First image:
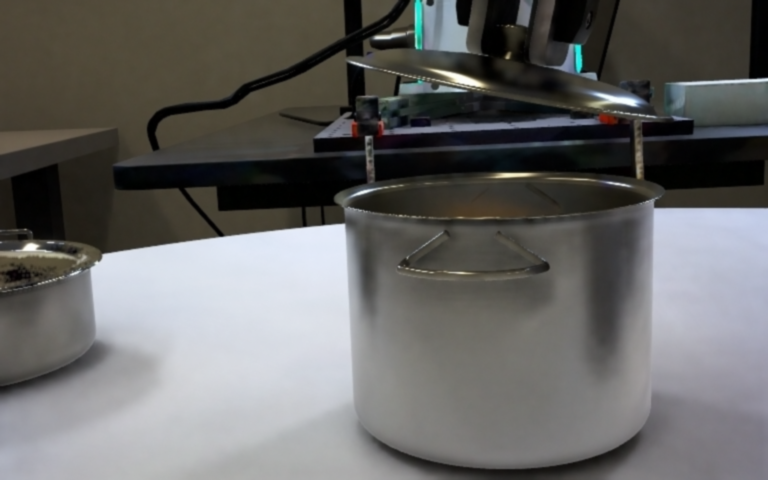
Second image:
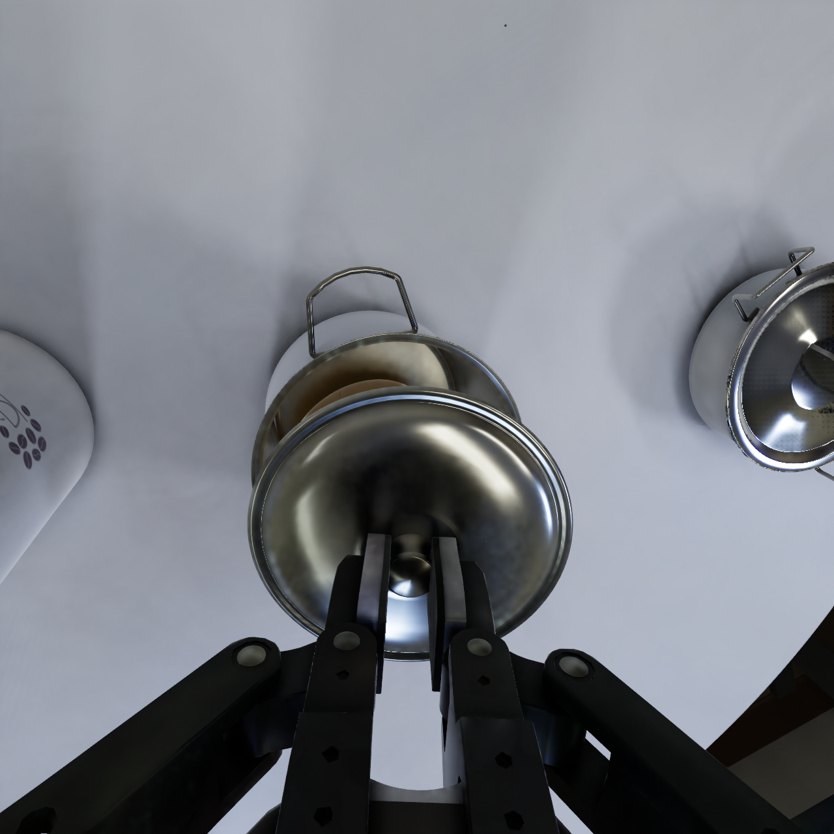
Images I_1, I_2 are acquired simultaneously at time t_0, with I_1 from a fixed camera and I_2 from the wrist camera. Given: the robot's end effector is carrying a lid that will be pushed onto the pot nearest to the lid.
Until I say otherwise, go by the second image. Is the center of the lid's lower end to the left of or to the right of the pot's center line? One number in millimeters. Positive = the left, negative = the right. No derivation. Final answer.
3.9
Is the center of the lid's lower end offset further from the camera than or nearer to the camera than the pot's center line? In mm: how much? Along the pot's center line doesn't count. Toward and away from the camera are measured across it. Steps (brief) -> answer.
The second image: leading end at [410, 538], pot at [395, 470]
The first image: leading end at [506, 89], pot at [495, 190]
Let g be the gap along the axis, d the offset away from the second image's camera, and s the offset to the right in the second image
s ≈ -3.9 mm
In the second image it looks 20.3 mm out along the axis: 0.46 g + 0.89 d + 0.02 s = 20.3
In the first image it looks 29.7 mm out along the axis: 0.99 g + 0.14 d = 29.7
Solving: g = 28.9 mm, d = 8.0 mm
So: 8.0 mm further
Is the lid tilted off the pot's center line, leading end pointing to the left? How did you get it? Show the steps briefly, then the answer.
Leading end at [410, 538]
10 mm back along its center line: [410, 558]
If it were straight, that would be at [418, 556]
The difference has a component of 7.6 px to the left
At about 3.54 px/mm, that's 7.6 / 3.54 = 2.1 mm
Its back end leans asin(2.1 / 10) = 12° that way, so its leading end points to the right
So: No
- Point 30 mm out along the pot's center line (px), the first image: [494, 86]
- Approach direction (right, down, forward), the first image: [0.04, 0.98, 0.19]
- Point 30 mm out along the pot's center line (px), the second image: [414, 513]
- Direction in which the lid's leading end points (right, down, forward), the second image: [-0.01, -0.39, 0.92]
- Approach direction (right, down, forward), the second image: [-0.22, -0.33, 0.92]
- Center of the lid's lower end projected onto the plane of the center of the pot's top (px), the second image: [393, 494]
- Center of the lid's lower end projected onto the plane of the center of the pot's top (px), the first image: [507, 186]
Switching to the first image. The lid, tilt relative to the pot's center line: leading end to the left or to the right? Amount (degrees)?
12 deg left
